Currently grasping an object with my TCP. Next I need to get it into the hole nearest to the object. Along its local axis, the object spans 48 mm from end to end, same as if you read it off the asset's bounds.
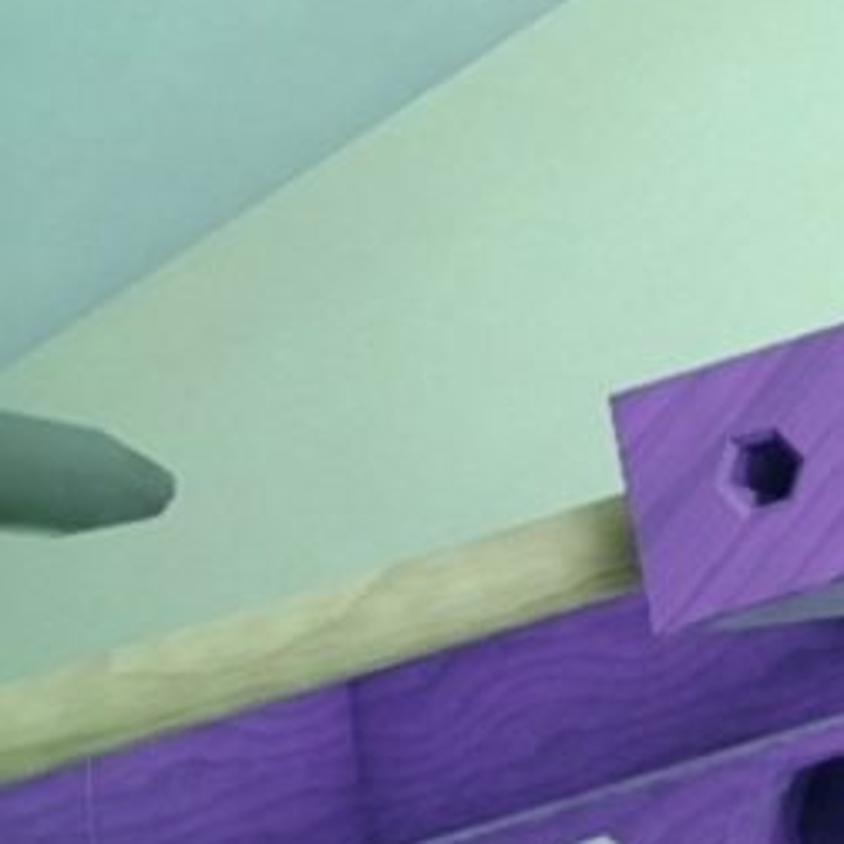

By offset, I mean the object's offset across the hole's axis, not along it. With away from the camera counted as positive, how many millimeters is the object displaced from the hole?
6.7 mm
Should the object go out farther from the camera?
No
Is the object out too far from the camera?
Yes
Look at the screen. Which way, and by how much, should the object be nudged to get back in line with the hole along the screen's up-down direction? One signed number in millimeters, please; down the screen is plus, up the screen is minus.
-7.0 mm
